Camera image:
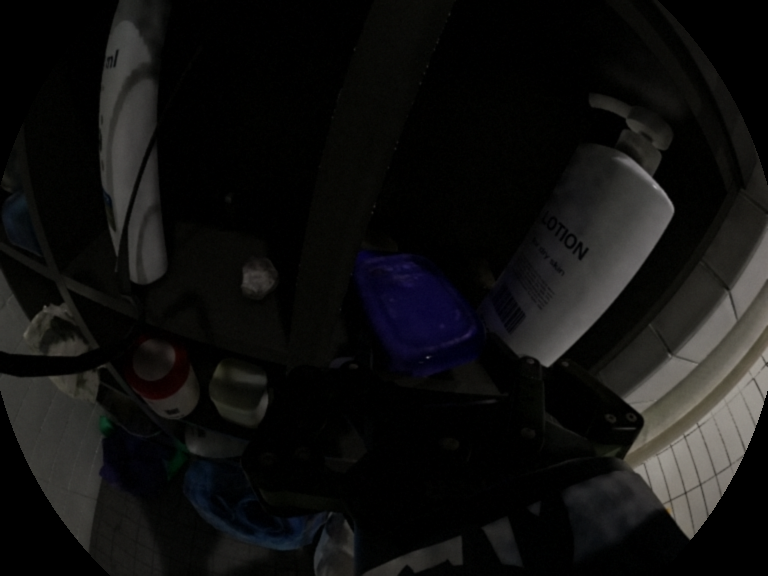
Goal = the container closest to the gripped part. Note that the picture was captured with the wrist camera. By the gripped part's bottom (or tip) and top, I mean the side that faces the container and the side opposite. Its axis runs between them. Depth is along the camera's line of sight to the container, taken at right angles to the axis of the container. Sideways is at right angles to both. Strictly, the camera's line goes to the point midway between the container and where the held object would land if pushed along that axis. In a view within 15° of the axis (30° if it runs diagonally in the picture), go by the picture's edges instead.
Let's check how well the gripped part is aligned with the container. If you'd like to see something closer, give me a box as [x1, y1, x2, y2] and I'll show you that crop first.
[230, 140, 580, 490]
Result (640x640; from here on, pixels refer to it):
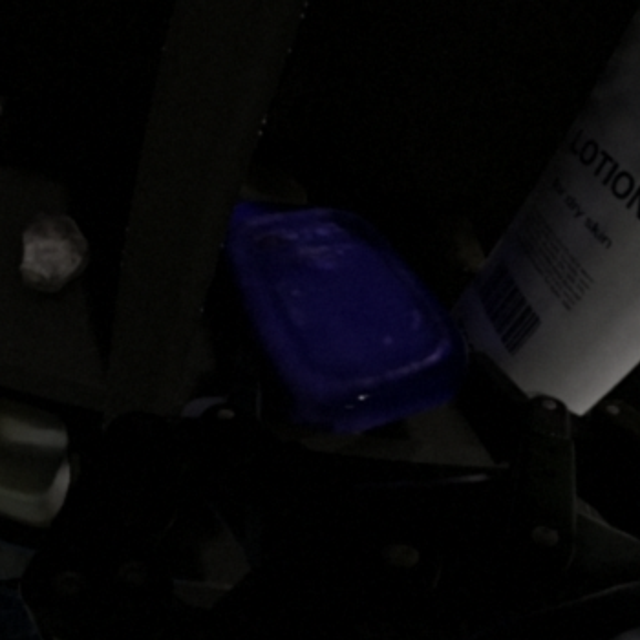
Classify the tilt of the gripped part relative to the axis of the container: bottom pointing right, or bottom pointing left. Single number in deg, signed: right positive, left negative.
16
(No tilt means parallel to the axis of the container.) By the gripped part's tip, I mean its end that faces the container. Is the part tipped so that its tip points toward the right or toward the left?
Its tip points toward the right.
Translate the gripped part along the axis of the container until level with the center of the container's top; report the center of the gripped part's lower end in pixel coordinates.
(316, 329)
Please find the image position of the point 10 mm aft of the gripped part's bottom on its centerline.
(333, 283)
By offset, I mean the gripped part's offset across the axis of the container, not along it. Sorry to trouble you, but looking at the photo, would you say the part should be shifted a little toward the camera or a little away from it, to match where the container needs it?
away
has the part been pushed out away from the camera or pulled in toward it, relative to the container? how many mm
pulled in toward the camera, 31 mm
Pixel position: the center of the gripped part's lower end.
(330, 304)
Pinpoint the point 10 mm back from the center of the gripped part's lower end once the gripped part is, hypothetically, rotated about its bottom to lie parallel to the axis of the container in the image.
(341, 285)
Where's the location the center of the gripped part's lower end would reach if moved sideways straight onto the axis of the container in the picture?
(335, 253)
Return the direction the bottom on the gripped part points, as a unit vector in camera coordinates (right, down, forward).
[-0.03, 0.79, 0.61]
